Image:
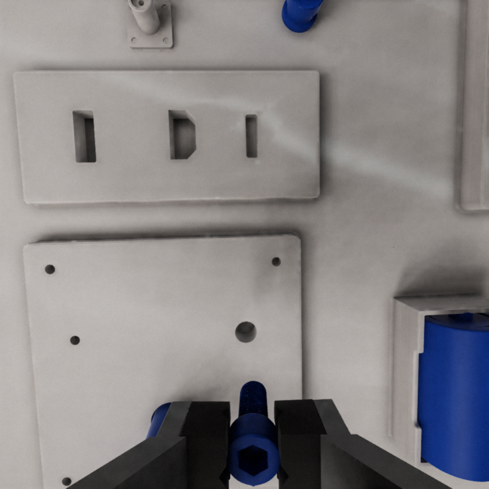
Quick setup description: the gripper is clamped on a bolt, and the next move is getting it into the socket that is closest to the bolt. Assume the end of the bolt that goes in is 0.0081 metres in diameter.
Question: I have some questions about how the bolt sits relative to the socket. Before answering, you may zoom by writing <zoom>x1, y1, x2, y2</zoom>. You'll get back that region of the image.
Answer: <zoom>160, 259, 390, 489</zoom>
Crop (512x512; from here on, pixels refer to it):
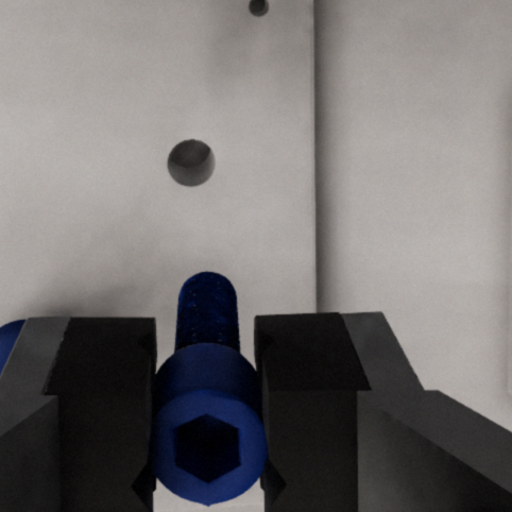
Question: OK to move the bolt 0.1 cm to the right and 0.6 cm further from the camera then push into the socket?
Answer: Not yet. That move goes the wrong way. Swing the bolt's tail end 5° to the right, pivoting on its leading end. Shift the bolt 0.1 cm to the right and 0.6 cm nearer to the camera. Then slide it straight in.
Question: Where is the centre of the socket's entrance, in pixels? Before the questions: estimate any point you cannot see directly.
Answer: (191, 163)
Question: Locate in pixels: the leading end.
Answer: (207, 297)
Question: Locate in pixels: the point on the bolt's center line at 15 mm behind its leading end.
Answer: (207, 365)
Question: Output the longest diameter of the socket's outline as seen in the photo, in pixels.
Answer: 47
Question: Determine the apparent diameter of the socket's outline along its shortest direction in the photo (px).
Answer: 45
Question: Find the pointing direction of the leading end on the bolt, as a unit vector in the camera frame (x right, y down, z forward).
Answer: [0.03, -0.09, 1.00]
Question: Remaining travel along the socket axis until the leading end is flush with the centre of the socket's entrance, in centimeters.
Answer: 3.5 cm
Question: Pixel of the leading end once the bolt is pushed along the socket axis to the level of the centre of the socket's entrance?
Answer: (191, 196)
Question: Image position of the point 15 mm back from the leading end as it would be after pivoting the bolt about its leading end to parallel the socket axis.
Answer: (218, 365)
